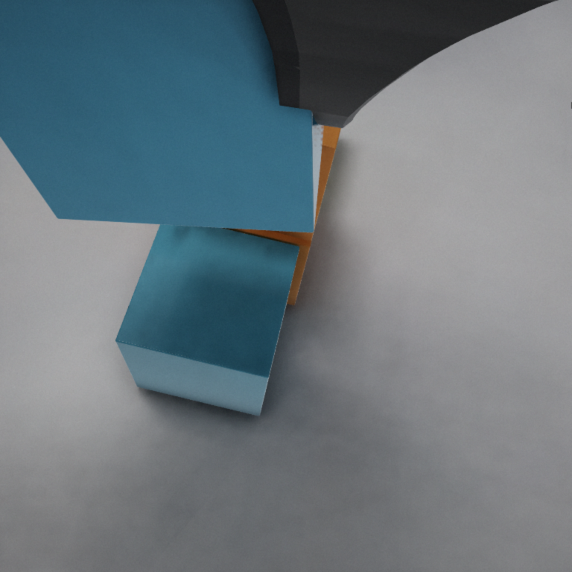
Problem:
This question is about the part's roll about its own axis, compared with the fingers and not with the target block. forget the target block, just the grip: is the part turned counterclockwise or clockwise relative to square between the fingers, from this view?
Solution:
counterclockwise
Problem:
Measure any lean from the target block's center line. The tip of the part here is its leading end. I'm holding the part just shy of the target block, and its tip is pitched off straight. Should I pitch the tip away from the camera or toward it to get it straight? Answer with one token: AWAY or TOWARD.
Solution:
AWAY
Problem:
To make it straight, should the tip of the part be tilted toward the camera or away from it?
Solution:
The tip should be tilted 3° away from the camera.
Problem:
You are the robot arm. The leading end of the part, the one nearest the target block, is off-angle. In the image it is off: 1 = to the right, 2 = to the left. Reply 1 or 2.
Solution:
1
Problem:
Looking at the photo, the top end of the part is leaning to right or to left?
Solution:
left
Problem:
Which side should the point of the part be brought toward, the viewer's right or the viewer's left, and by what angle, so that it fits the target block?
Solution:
The viewer's left, 8°
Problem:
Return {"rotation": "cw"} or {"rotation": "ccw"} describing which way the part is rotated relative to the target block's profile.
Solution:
{"rotation": "ccw"}
